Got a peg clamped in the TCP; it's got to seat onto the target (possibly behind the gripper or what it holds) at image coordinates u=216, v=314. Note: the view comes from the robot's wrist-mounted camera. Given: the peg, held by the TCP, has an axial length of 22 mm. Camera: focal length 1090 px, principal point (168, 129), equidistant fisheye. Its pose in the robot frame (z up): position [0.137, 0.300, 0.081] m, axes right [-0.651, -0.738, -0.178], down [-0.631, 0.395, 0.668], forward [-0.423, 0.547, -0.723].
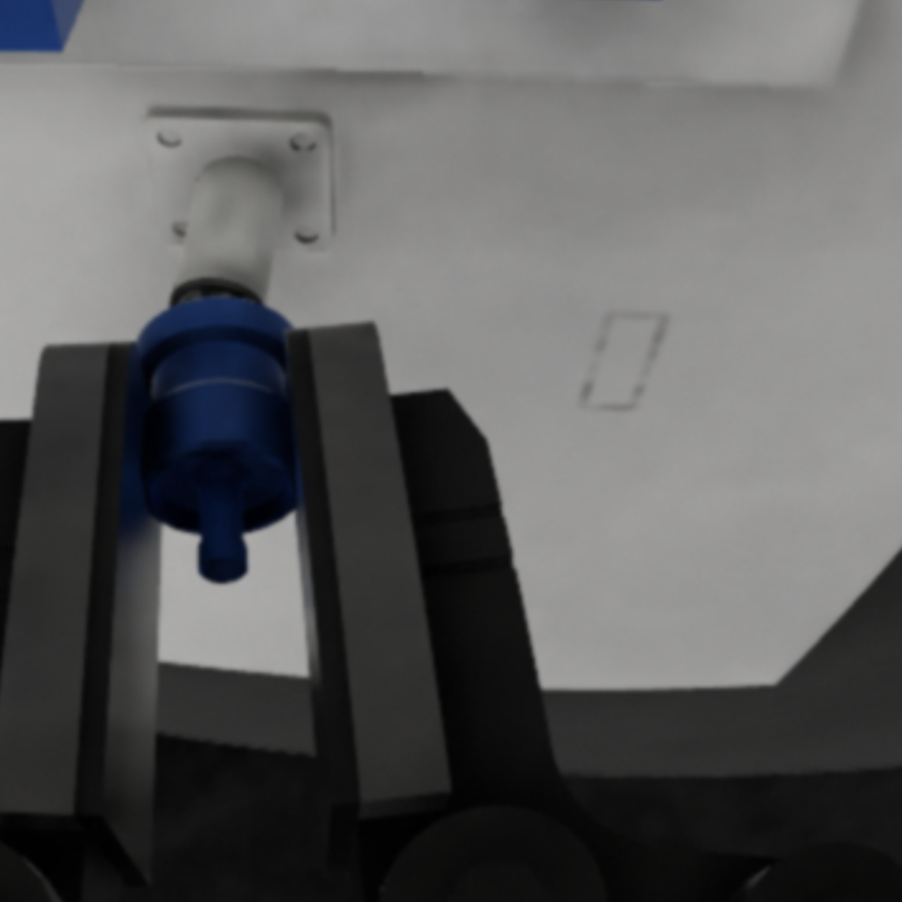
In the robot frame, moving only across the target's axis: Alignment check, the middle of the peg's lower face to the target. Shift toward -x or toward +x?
+x
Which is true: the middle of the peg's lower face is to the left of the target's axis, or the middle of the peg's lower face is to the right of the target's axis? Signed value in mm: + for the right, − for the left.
0.7
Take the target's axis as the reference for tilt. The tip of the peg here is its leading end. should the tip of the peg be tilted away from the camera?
no
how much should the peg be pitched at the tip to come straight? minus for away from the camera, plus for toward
+7°
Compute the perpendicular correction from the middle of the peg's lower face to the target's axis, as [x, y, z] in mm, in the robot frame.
[1.6, -0.7, 0.0]
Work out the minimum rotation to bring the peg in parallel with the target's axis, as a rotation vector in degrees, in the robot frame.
[-11, 2, 0]
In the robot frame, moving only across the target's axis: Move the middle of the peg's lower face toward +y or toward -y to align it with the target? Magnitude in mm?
0.7 mm -y
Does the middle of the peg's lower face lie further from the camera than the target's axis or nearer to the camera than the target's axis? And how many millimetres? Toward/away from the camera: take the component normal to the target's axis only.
1.6 mm further
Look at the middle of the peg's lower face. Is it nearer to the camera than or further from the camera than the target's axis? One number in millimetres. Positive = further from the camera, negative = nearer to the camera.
1.6
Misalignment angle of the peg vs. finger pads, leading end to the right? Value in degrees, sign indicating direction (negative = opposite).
0
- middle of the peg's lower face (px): (217, 350)
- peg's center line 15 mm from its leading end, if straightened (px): (188, 502)
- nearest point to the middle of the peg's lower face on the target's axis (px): (211, 338)
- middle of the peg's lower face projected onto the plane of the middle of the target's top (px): (222, 326)
